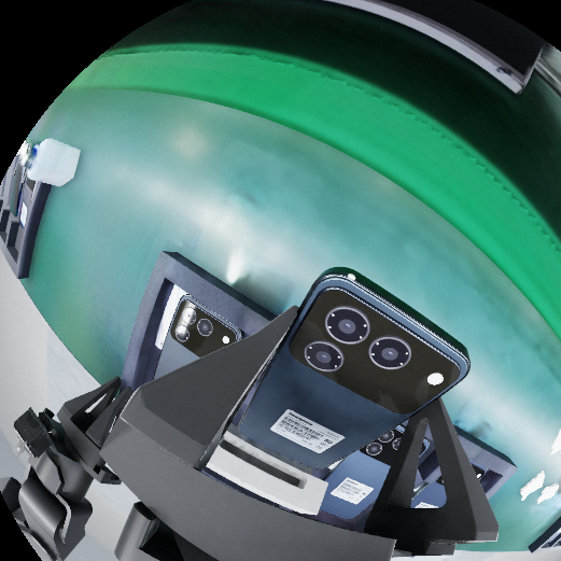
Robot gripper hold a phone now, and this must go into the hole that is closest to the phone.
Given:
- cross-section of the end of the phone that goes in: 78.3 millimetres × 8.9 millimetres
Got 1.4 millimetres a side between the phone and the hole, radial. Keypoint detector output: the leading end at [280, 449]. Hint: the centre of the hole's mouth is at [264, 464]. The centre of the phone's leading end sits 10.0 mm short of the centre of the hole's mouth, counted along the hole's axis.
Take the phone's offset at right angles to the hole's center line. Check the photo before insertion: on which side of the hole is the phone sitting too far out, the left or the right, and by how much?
The right, 10 mm
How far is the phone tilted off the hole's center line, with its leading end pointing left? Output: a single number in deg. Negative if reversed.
1
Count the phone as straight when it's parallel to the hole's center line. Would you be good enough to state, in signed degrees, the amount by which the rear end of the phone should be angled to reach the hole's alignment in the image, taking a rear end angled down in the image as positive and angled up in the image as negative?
+7°
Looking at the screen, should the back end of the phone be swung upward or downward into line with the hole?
downward
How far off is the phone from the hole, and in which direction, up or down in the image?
13 mm up
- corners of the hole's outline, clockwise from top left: [224, 434], [308, 478], [303, 490], [218, 445]
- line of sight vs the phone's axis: 24°
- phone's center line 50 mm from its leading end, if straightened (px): [300, 437]
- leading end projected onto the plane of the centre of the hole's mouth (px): [276, 451]
